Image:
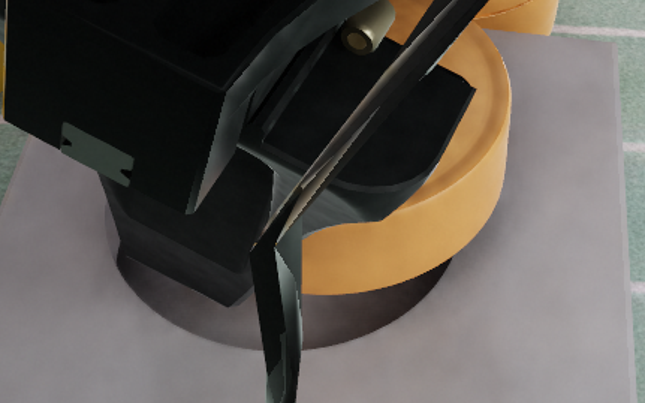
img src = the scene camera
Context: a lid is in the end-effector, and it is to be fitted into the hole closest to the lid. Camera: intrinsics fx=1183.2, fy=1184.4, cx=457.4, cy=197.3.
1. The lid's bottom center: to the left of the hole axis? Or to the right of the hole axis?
Right
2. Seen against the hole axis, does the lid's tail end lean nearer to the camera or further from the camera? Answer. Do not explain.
Further
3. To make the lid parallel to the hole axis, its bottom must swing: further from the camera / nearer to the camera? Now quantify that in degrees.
Further, 2°
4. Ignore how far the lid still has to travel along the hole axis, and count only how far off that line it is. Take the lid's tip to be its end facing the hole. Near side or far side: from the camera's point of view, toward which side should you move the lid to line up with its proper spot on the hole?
Near side
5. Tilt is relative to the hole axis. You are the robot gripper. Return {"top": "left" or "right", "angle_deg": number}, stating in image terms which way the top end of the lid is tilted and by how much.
{"top": "left", "angle_deg": 3}
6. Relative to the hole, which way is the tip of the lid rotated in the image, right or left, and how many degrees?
Right, 3 degrees
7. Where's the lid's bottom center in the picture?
(333, 158)
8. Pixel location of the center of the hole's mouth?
(286, 202)
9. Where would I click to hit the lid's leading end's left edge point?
(158, 164)
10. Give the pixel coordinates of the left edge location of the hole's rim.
(105, 202)
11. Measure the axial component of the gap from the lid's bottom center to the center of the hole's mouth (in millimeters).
5.1 mm
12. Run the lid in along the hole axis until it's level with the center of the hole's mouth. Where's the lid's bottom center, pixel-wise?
(333, 177)
